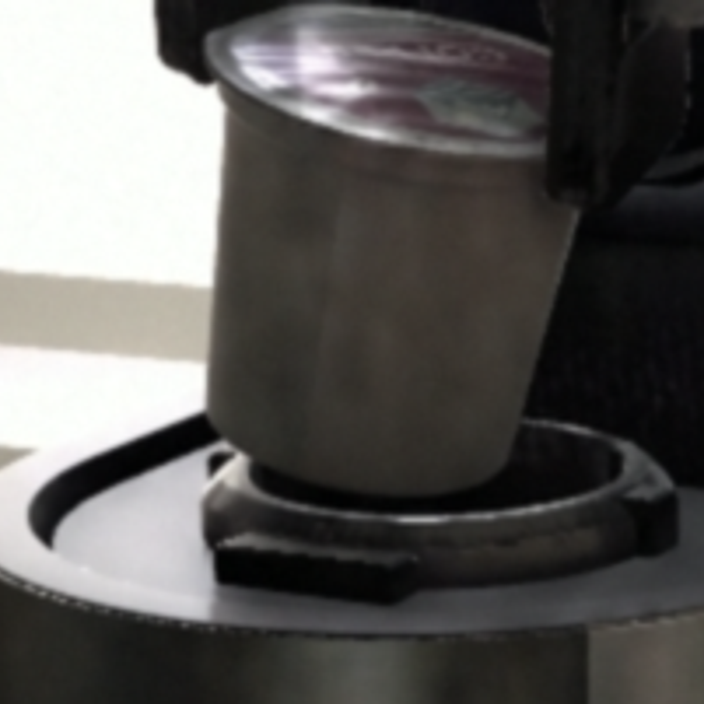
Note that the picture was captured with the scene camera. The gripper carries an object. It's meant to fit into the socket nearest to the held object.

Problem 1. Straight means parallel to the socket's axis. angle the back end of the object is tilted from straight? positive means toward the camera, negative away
+10°
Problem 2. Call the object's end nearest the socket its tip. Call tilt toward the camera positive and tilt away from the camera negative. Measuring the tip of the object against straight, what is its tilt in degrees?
-10°
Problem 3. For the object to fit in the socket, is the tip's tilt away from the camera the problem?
Yes
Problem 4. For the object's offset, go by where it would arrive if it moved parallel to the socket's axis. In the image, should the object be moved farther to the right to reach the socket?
Yes
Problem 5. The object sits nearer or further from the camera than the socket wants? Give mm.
Nearer, 4.3 mm.
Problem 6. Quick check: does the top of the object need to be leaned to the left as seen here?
Yes.
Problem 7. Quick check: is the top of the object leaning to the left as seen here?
No.
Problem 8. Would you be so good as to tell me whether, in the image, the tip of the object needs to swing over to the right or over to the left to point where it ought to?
It needs to swing 11° over to the right.
